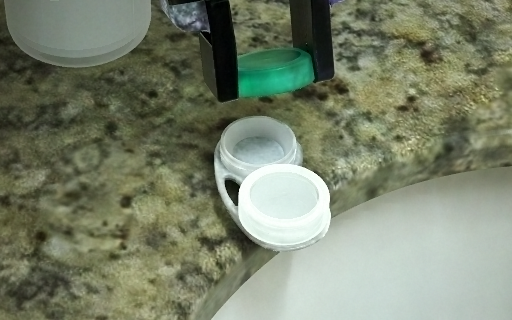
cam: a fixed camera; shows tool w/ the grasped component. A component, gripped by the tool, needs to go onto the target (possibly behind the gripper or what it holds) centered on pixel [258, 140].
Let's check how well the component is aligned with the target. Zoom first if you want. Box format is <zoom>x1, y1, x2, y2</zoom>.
<zoom>210, 0, 410, 200</zoom>
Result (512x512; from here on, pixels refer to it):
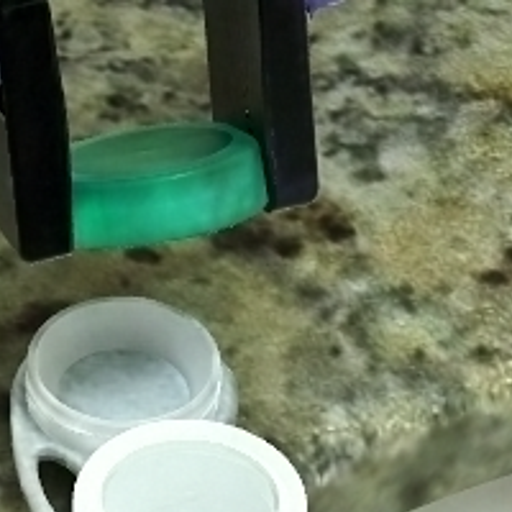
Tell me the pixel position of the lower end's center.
[155, 215]
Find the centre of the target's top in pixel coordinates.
[123, 359]
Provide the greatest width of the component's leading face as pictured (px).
228 px
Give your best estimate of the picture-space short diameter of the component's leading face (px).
56 px
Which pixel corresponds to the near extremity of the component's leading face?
[145, 246]
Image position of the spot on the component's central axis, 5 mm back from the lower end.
[150, 179]
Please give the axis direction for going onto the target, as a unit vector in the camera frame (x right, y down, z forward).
[-0.02, 0.73, 0.69]
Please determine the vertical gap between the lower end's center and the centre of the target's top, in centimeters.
2.40 cm
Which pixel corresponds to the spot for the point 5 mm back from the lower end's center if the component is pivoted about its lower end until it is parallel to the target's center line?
[156, 187]
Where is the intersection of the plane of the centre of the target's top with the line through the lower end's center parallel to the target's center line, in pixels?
[151, 347]
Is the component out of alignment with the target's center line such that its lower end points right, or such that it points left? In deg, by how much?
Right, 10 deg
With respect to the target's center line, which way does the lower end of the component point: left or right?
Right
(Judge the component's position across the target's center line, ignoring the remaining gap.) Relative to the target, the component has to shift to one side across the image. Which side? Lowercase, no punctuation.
left
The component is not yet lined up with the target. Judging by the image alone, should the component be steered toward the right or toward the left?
Toward the left
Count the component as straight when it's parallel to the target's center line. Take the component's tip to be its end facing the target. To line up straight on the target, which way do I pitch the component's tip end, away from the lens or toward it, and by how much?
Away from the lens, 26°
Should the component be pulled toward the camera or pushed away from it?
pulled
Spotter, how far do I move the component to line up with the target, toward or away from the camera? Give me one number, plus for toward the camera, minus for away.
+2.5 mm
